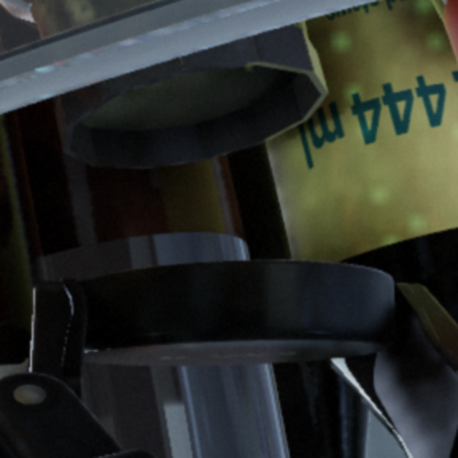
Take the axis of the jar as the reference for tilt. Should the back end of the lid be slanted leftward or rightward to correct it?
It should be slanted rightward.

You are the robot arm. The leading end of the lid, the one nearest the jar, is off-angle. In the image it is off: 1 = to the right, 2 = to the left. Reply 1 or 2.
1

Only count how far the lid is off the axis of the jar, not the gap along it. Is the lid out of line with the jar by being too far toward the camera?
Yes

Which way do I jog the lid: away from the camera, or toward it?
away

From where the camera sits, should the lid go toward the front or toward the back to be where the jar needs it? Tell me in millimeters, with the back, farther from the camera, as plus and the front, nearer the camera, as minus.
+5 mm
